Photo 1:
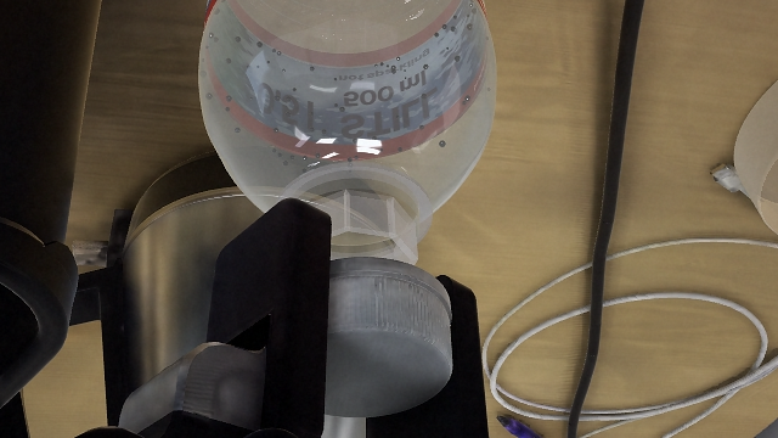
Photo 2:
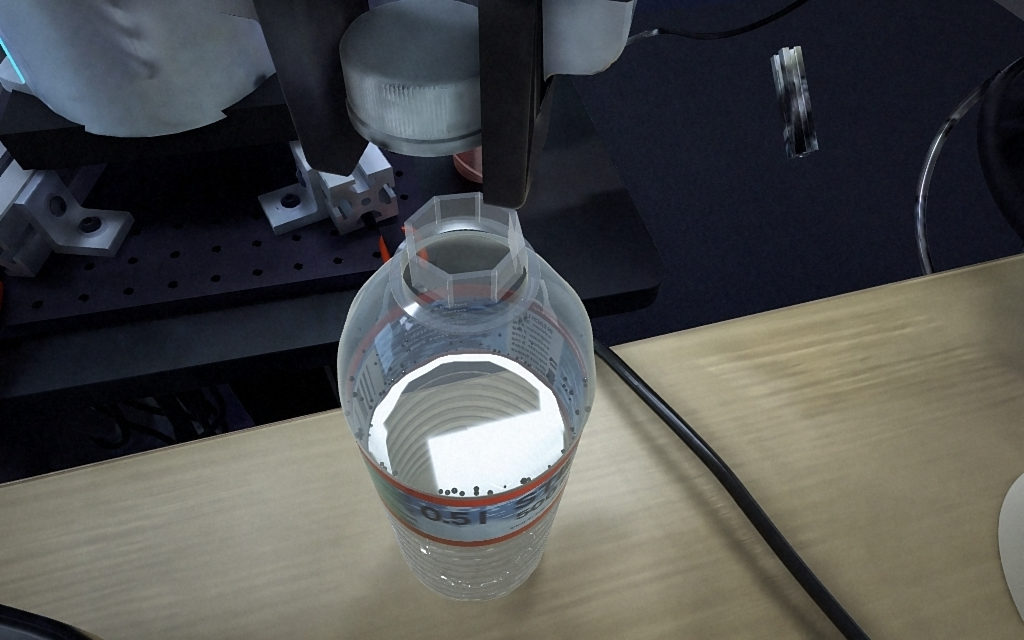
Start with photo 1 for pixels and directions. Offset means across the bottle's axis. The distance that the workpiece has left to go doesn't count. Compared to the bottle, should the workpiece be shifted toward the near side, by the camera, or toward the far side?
Toward the far side, 14.0 mm.
